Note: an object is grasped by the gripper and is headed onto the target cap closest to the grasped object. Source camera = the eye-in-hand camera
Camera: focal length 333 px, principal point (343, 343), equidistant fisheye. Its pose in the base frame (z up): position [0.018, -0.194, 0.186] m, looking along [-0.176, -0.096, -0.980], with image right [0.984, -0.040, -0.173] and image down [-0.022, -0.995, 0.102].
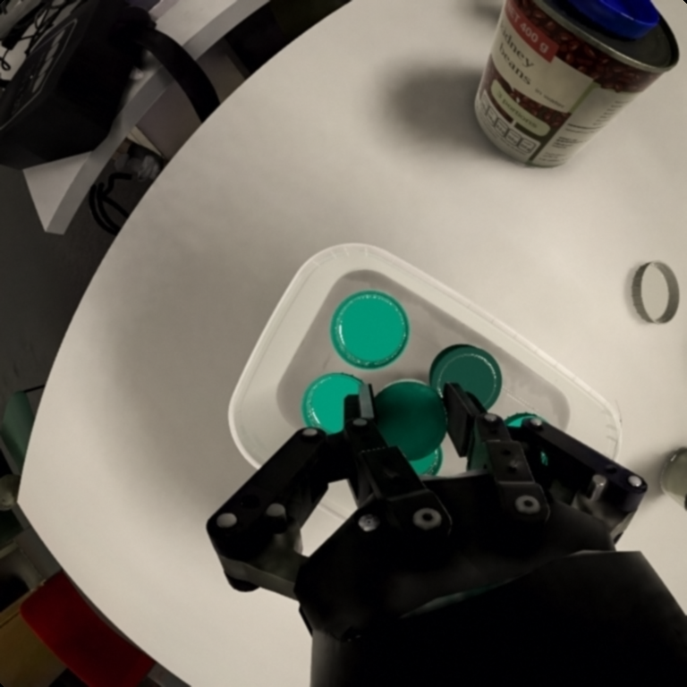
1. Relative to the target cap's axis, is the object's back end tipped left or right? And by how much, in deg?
left, 1 degree
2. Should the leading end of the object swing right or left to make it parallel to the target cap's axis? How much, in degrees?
left, 1 degree
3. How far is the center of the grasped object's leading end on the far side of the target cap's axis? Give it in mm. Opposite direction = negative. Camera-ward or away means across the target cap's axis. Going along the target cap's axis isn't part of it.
-25.9
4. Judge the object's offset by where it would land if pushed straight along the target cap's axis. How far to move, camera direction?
25.9 mm away from the camera.
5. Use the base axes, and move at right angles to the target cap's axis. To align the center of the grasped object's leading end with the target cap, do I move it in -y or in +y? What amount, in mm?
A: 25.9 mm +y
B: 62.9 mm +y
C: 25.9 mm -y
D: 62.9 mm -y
C
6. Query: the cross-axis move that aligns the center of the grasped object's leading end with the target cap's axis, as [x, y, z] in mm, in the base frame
[-0.2, -25.9, 0.0]
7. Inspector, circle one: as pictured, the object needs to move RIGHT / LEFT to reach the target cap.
Left
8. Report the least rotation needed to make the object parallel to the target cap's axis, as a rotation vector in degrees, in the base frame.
[8, 1, 0]
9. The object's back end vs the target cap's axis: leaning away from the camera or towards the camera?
towards
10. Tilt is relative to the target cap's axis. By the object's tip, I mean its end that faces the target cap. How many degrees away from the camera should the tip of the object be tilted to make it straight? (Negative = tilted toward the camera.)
-8°
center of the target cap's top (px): (406, 459)
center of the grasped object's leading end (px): (407, 418)
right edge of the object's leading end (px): (447, 416)
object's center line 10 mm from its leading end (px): (407, 422)
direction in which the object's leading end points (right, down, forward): [0.20, 0.04, 0.98]
